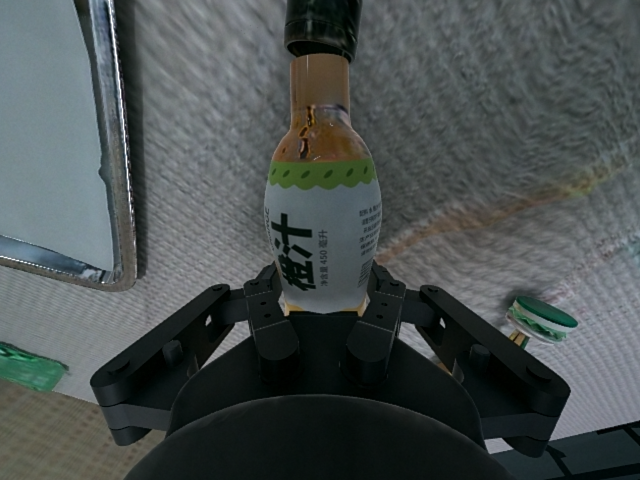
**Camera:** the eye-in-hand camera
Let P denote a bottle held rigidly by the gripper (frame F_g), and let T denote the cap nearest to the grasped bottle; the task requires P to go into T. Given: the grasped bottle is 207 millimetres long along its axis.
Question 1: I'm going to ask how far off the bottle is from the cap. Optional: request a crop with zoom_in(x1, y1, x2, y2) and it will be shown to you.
zoom_in(140, 0, 440, 300)
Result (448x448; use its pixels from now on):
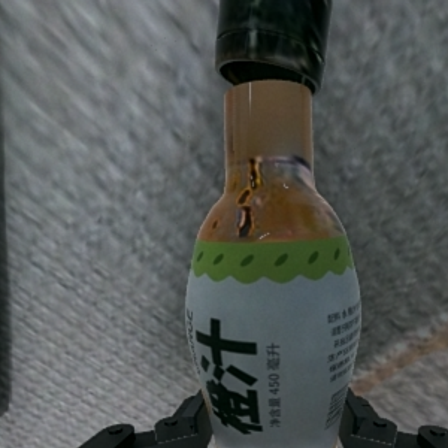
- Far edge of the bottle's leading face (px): (266, 109)
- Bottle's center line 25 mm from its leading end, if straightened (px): (257, 191)
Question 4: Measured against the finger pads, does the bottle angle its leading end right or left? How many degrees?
1.1° left
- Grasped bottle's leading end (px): (267, 96)
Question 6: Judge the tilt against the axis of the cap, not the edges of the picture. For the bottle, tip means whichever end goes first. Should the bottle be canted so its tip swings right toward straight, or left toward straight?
Right
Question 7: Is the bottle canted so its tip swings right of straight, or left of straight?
Left
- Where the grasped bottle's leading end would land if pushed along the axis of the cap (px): (269, 82)
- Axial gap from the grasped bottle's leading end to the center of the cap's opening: 3.3 mm
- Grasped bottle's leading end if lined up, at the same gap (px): (266, 97)
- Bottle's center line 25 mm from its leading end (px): (269, 192)
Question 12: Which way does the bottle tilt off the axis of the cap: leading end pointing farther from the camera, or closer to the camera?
Farther
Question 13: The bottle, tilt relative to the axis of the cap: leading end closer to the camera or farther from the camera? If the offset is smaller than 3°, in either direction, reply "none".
none
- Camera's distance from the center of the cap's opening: 11.8 cm
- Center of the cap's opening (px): (268, 82)
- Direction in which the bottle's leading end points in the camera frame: [-0.03, -0.89, -0.46]
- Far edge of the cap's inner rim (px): (266, 96)
